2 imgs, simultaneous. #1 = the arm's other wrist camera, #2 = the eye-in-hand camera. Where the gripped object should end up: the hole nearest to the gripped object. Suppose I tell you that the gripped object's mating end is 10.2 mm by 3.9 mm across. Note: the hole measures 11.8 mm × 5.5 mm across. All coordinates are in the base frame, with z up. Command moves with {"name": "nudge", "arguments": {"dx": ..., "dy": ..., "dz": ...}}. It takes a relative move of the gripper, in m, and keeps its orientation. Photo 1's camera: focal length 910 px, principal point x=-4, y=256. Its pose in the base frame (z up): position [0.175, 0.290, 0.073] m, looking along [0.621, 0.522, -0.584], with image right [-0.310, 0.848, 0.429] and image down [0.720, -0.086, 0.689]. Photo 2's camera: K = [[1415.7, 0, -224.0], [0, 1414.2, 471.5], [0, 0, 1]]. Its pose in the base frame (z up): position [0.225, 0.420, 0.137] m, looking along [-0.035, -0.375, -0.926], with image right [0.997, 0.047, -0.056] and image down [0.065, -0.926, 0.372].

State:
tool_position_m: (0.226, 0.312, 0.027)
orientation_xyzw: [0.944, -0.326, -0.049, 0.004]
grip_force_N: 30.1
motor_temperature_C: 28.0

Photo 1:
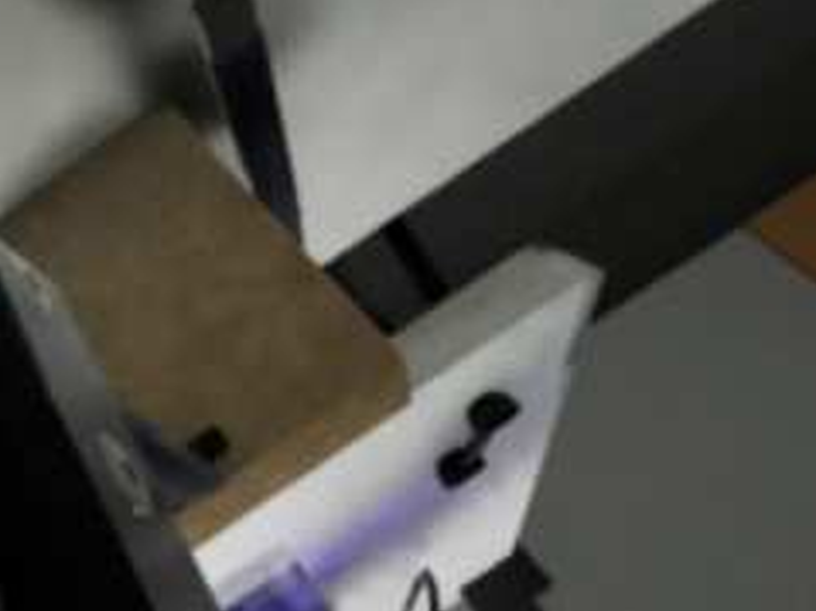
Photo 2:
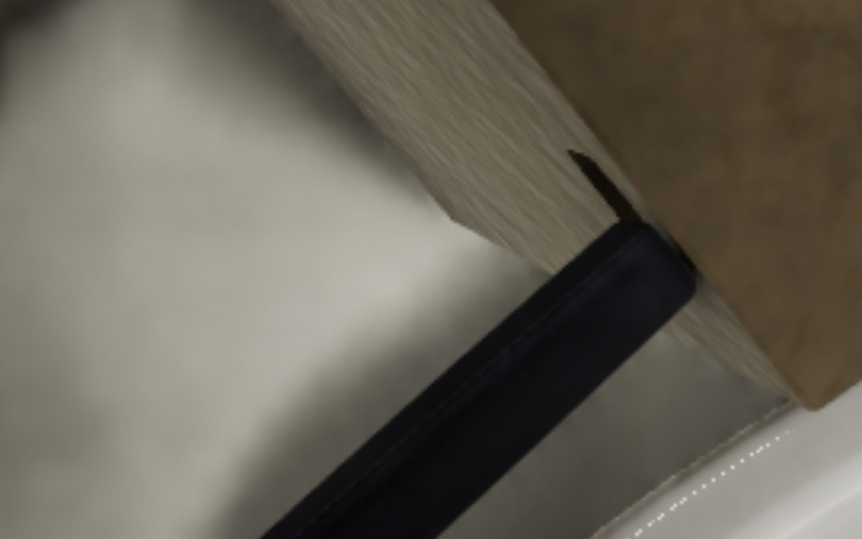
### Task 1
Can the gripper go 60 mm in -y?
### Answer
{"name": "nudge", "arguments": {"dx": 0.000, "dy": -0.060, "dz": 0.000}}
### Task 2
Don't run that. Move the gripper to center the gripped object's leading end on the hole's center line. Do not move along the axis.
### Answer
{"name": "nudge", "arguments": {"dx": -0.002, "dy": 0.002, "dz": -0.005}}
